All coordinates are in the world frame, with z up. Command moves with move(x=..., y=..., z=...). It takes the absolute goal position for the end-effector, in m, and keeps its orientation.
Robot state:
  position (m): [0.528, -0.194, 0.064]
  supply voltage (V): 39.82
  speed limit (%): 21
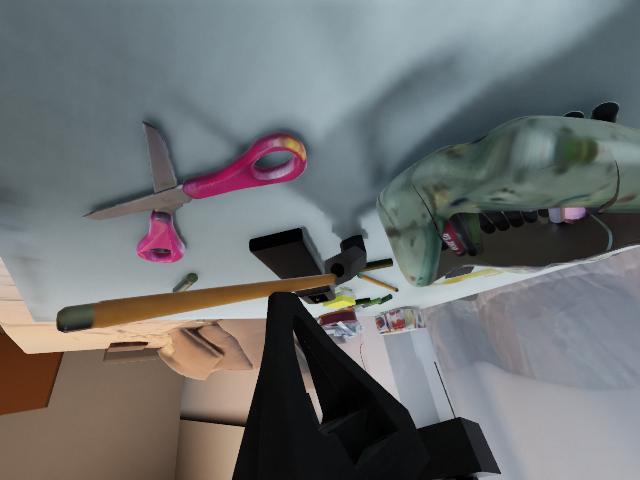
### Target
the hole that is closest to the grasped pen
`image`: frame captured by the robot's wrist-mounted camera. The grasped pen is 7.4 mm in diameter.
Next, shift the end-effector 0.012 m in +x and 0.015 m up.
move(x=0.540, y=-0.194, z=0.079)
